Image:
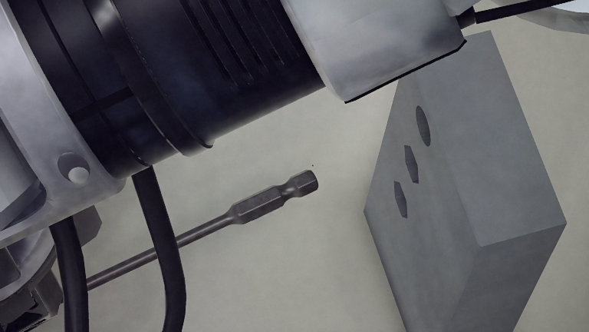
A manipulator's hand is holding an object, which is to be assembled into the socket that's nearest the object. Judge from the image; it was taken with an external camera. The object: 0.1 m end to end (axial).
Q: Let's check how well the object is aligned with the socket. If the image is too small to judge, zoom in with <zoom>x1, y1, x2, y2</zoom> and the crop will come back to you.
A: <zoom>160, 12, 480, 332</zoom>
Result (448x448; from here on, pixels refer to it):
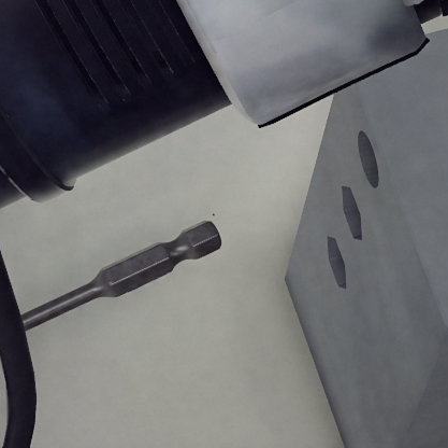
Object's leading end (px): [216, 232]
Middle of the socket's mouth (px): [351, 213]
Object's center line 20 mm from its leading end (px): [130, 272]
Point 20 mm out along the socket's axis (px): [262, 236]
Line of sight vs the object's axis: 78 degrees

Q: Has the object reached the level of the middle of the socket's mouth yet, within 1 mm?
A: No
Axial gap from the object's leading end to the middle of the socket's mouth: 30.2 mm
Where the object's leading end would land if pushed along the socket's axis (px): [351, 196]

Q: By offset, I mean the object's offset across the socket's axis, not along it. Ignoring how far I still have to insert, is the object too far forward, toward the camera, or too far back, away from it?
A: It's too far forward.

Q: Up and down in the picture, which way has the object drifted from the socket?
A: Up

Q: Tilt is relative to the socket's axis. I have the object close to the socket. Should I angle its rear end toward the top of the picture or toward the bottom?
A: Top

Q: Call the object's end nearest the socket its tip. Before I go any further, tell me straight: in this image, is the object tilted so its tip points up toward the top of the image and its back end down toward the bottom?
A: Yes
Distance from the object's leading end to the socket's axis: 5.0 mm
